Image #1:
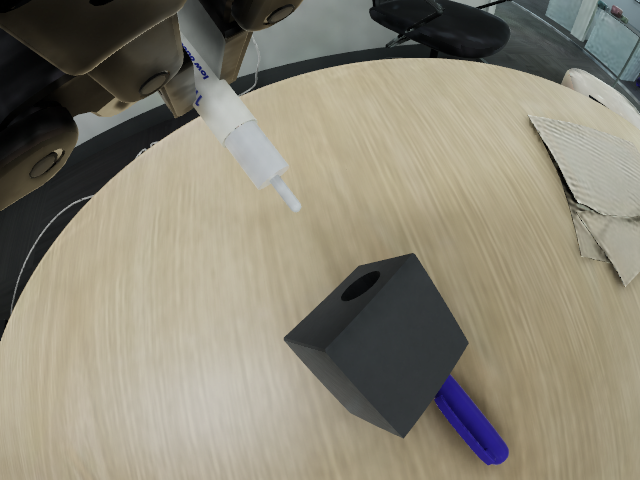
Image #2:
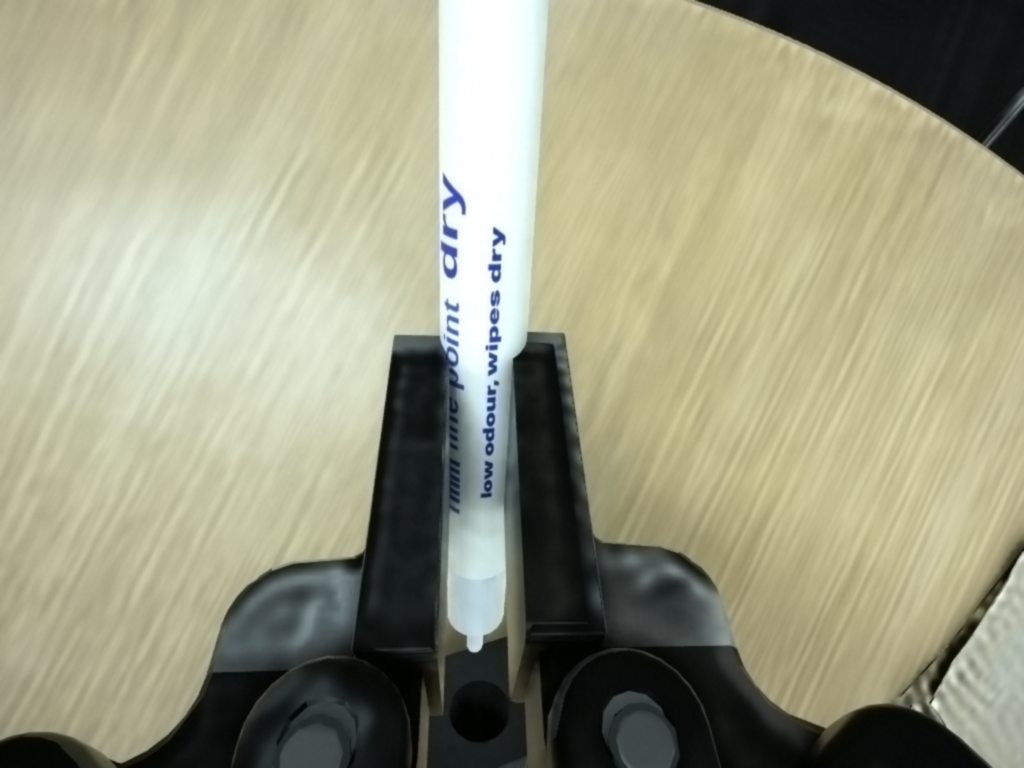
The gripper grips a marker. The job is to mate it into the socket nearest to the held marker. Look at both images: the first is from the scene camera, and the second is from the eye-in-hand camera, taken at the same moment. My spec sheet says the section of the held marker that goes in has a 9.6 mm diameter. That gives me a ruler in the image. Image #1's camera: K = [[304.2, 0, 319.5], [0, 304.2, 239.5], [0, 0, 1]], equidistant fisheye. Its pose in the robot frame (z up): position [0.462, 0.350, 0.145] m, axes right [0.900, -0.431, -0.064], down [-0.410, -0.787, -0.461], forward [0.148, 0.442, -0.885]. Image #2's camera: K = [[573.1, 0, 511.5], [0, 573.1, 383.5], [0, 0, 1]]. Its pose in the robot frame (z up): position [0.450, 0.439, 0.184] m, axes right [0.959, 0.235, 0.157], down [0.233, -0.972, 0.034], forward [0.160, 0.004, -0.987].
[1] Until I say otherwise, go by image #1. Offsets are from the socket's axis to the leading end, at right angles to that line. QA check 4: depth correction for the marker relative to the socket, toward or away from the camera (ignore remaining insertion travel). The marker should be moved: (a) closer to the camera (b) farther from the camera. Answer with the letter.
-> b
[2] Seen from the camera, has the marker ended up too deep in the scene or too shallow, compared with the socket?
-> Too shallow
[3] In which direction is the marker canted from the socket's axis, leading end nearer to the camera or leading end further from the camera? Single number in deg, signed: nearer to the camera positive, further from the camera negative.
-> +1.1
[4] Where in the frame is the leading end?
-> x=299, y=211
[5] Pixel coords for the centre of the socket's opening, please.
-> x=360, y=285
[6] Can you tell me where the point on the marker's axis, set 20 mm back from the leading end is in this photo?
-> x=251, y=148
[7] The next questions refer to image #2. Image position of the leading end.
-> x=474, y=648
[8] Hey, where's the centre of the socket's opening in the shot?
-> x=479, y=709
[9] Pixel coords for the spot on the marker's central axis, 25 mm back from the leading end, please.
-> x=477, y=552
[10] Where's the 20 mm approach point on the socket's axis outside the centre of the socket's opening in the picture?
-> x=483, y=653
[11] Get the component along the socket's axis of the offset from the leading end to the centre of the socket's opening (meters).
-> 0.0255 m
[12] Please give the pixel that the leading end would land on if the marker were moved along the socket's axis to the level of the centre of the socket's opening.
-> x=470, y=722
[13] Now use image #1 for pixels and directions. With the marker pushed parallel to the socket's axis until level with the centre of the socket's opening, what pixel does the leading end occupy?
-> x=358, y=291
